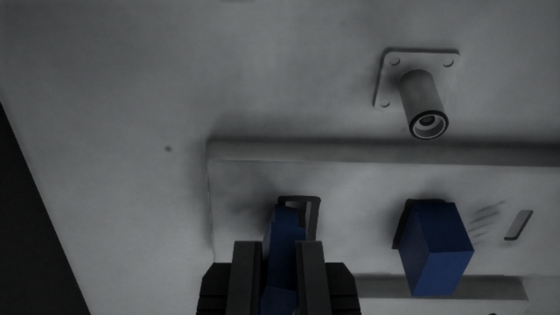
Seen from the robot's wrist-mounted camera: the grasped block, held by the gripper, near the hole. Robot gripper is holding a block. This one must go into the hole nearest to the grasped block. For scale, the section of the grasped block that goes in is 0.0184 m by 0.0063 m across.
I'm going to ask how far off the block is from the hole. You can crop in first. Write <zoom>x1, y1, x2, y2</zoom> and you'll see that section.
<zoom>230, 145, 400, 315</zoom>
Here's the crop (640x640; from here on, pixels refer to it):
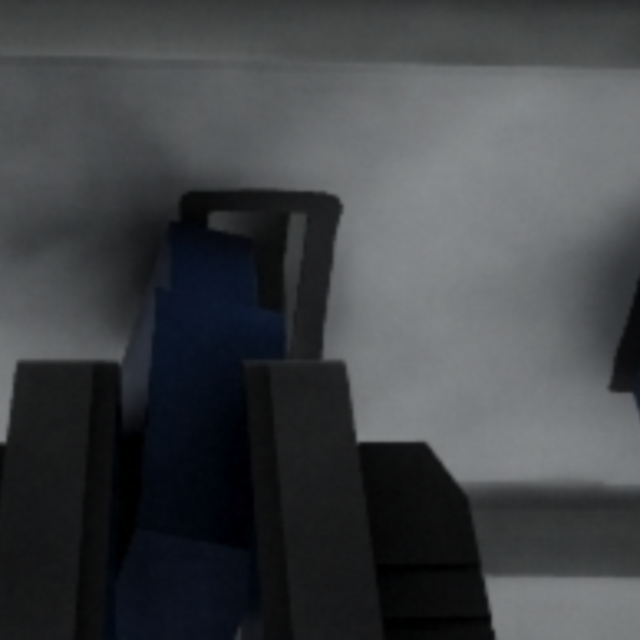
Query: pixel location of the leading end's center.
(178, 324)
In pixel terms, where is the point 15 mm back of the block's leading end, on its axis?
(180, 465)
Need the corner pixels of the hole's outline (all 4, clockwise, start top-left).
(208, 210), (311, 212), (290, 371), (196, 370)
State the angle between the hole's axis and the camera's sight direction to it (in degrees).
51.9
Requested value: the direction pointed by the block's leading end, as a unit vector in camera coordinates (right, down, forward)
[-0.01, -0.52, 0.85]
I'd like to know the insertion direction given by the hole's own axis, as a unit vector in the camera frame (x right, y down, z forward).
[-0.01, -0.70, 0.71]
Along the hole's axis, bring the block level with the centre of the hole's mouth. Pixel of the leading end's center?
(177, 292)
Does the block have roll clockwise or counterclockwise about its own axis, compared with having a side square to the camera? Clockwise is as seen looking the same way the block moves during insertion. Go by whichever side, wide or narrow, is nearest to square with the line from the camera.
clockwise
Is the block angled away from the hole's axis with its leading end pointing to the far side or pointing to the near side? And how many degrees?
13.2° to the far side
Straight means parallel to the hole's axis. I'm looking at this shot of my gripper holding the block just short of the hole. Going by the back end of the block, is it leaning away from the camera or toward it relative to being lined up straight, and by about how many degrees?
Toward the camera, 13.2°
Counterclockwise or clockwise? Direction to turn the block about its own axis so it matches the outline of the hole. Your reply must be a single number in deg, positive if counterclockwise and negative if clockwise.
13.4
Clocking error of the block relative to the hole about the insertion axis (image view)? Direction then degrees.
CW 13.4 deg
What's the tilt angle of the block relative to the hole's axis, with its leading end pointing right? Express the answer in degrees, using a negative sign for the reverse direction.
-0.6
